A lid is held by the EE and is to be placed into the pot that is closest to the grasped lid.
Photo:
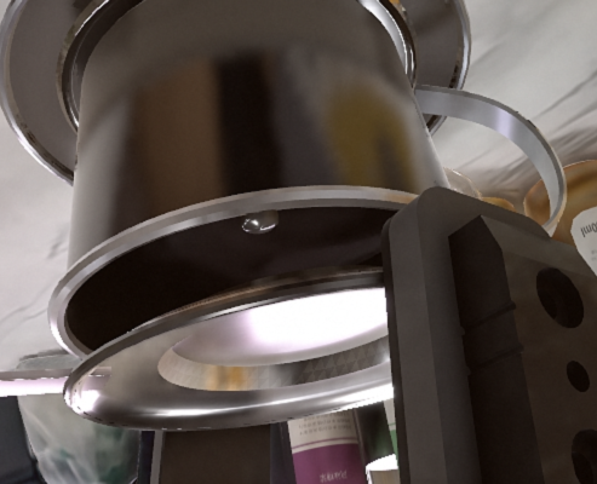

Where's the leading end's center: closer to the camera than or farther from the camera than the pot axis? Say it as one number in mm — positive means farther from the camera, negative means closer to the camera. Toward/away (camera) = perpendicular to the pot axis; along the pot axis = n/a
-6.7

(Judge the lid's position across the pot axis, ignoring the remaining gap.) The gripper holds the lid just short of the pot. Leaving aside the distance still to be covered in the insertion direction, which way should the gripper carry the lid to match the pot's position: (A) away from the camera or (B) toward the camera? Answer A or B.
A

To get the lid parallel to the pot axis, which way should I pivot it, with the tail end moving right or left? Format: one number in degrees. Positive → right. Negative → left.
-1

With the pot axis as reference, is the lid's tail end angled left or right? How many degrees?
Right, 1°

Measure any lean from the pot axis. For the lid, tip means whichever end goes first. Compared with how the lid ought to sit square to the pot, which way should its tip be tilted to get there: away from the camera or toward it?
Away from the camera

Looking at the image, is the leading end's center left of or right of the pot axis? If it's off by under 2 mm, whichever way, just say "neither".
Right

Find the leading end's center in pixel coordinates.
(299, 316)

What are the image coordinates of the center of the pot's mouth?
(279, 315)

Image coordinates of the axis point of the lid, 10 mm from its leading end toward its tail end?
(310, 375)

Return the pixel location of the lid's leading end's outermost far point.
(303, 352)

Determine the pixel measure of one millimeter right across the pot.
5.7

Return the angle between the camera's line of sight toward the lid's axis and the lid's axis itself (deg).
71°

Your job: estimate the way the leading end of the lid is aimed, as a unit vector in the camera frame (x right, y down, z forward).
[-0.19, -0.89, 0.41]

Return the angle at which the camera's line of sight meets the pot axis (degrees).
68°

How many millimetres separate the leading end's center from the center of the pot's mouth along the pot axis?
3.5 mm

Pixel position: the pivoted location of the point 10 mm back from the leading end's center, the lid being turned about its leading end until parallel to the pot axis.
(309, 374)

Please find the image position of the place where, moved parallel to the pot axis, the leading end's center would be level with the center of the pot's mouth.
(296, 296)
